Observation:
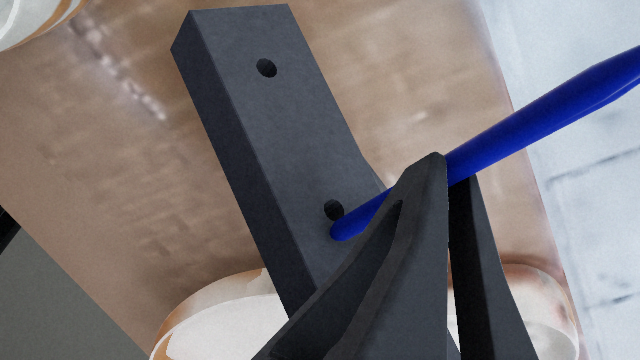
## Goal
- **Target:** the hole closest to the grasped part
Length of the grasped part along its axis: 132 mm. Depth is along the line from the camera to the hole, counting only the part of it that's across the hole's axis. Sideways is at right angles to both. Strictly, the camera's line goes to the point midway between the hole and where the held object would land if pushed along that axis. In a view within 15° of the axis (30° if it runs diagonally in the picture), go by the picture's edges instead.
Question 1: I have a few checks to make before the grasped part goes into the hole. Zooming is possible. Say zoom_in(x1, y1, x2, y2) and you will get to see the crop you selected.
zoom_in(300, 170, 420, 290)
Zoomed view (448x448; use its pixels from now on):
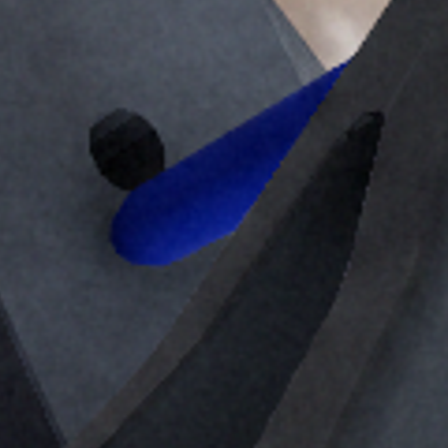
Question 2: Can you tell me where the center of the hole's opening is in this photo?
(127, 150)
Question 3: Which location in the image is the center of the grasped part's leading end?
(137, 235)
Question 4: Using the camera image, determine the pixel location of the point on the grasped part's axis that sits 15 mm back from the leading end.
(211, 193)
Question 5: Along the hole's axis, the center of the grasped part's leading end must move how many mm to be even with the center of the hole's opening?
1.0 mm
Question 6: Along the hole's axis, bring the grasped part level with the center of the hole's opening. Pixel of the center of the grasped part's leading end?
(131, 238)
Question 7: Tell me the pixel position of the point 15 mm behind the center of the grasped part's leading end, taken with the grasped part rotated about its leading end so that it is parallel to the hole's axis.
(221, 184)
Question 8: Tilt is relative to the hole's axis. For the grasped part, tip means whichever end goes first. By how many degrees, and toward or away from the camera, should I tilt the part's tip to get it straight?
6 degrees, toward the camera.
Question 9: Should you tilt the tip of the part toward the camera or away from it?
toward
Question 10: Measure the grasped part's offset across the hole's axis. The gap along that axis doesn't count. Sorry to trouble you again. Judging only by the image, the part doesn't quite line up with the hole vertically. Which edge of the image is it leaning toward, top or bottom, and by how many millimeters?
Bottom, 7.5 mm
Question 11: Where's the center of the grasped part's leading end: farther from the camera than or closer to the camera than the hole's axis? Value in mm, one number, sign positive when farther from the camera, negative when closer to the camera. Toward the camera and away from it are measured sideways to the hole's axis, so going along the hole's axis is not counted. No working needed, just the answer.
-5.4
